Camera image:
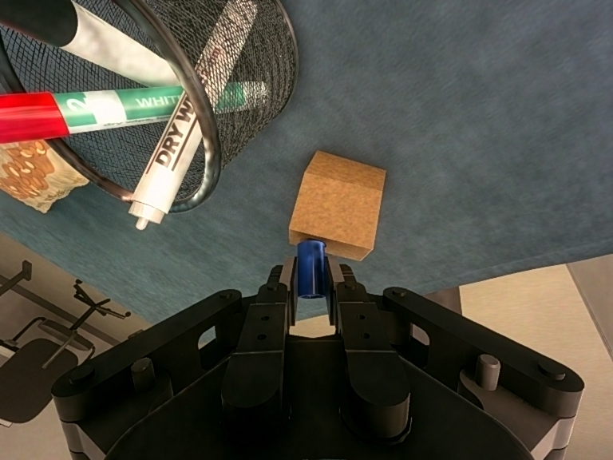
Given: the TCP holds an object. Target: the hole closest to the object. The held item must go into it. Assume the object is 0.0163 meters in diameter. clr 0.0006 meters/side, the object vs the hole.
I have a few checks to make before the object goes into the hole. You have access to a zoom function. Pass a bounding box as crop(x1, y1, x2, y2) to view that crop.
crop(240, 180, 360, 300)
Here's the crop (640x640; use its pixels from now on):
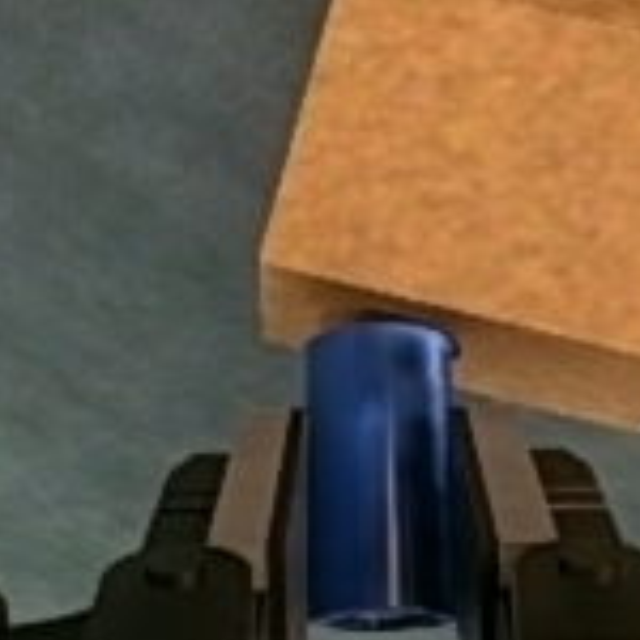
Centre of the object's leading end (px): x=375, y=345
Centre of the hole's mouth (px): x=388, y=336
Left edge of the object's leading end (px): x=302, y=345
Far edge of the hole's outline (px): x=382, y=357
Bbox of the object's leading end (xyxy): [302, 321, 449, 367]
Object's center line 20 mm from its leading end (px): x=380, y=524
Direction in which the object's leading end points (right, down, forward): [-0.02, -0.93, 0.36]
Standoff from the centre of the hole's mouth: 4.3 mm
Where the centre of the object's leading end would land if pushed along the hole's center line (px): x=384, y=310

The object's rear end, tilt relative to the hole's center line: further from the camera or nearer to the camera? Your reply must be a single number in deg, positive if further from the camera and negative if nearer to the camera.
-2

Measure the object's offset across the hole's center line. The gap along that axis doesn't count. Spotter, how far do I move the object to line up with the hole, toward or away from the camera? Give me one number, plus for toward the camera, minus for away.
-9.1 mm
